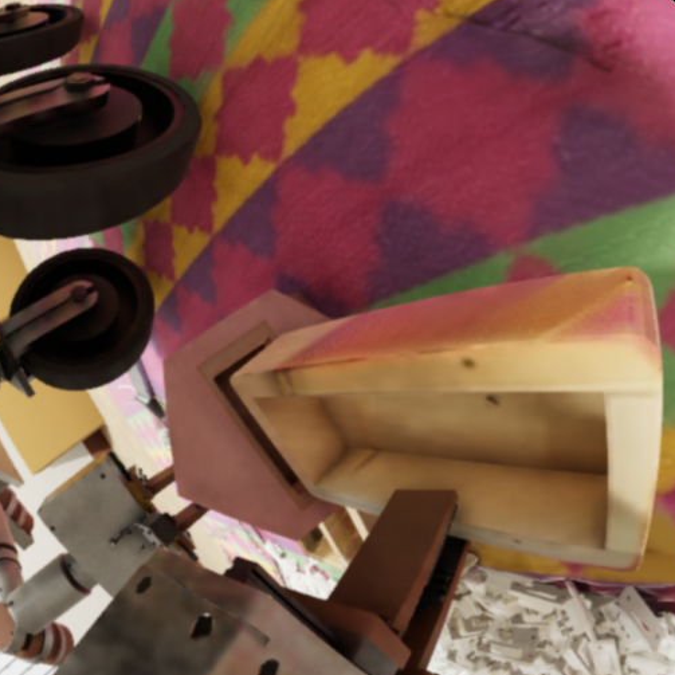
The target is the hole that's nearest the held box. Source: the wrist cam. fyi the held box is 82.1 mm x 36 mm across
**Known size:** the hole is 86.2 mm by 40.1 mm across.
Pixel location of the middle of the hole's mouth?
[283, 417]
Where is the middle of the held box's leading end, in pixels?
[294, 419]
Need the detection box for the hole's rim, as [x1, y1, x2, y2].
[210, 335, 351, 496]
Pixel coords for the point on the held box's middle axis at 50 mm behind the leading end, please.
[362, 423]
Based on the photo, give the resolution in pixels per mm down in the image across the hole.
1.8
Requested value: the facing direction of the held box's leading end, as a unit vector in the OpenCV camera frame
[-0.63, -0.03, 0.77]
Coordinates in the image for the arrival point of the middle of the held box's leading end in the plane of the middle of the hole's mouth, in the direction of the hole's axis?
[288, 418]
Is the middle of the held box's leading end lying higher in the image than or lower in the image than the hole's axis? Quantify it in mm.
lower, 0.9 mm
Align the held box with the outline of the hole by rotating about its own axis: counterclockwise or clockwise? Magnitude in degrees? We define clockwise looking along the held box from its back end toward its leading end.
clockwise, 3 degrees
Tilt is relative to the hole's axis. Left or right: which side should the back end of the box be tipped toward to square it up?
Left
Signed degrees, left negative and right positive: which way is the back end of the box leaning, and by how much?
+23°
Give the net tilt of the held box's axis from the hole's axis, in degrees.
23 degrees
